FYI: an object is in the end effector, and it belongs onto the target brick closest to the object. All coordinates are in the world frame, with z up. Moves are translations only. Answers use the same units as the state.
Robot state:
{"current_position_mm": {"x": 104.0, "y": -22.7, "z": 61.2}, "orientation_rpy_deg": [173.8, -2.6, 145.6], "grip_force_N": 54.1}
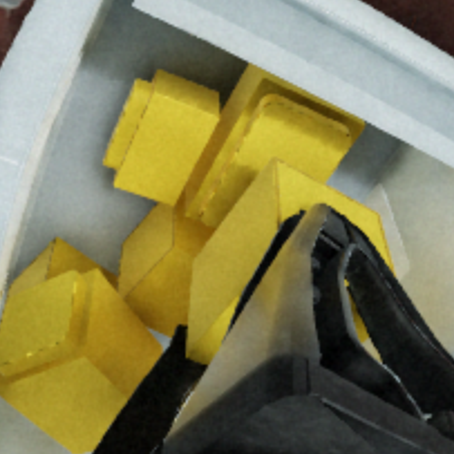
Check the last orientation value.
[173.8, -2.6, 145.6]
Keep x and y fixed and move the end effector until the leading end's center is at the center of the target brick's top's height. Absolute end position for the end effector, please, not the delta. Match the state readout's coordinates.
{"x": 104.0, "y": -22.7, "z": 44.1}
